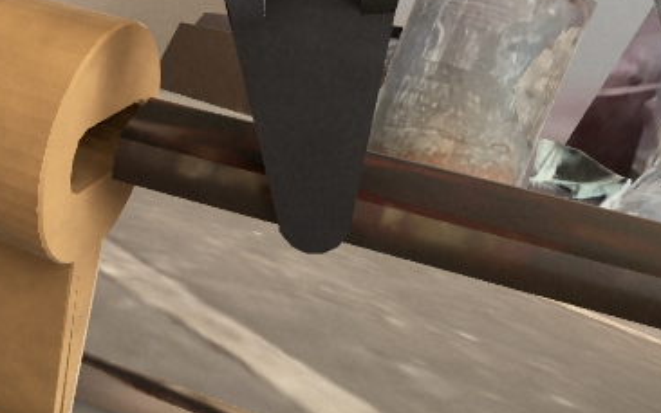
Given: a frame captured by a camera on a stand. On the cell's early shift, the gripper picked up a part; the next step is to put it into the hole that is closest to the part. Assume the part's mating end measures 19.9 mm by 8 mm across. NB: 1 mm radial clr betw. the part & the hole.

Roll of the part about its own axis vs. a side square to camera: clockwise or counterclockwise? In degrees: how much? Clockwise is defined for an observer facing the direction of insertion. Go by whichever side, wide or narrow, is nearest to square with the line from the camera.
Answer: 23° counterclockwise
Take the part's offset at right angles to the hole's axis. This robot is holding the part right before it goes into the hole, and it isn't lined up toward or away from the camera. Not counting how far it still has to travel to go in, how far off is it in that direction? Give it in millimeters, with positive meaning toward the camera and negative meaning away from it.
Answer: -1 mm
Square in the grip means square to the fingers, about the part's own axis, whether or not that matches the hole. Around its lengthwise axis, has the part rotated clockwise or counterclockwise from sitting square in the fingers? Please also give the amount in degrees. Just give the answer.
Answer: 17° counterclockwise
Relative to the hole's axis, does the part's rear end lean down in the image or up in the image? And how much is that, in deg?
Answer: 3° up
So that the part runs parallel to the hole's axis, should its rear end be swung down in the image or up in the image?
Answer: down
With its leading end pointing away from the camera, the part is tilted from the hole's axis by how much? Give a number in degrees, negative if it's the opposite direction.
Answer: -10
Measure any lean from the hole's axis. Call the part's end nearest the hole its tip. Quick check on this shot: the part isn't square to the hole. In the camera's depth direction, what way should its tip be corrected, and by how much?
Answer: Away from the camera, 10°
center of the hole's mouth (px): (108, 146)
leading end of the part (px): (132, 135)
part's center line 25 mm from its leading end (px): (304, 180)
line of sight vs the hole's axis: 69°
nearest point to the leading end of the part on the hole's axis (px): (124, 151)
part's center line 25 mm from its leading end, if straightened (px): (300, 189)
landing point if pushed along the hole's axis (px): (116, 130)
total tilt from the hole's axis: 10°
